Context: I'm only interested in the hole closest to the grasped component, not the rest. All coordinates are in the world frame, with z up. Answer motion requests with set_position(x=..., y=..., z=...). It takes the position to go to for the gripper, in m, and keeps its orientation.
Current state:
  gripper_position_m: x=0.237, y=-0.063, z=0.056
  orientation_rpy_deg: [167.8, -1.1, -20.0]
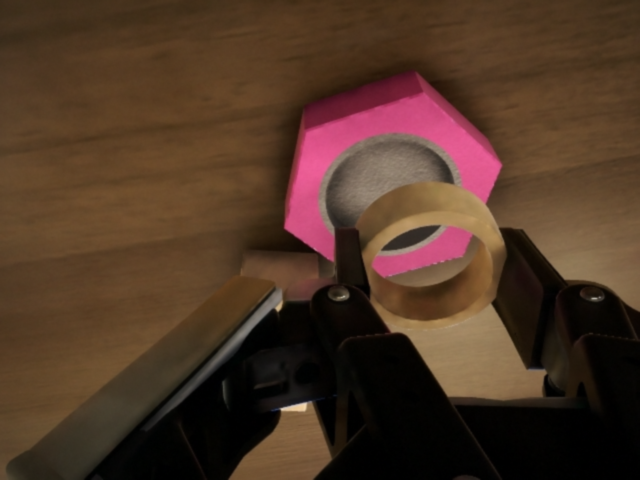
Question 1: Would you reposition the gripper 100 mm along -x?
set_position(x=0.137, y=-0.063, z=0.056)
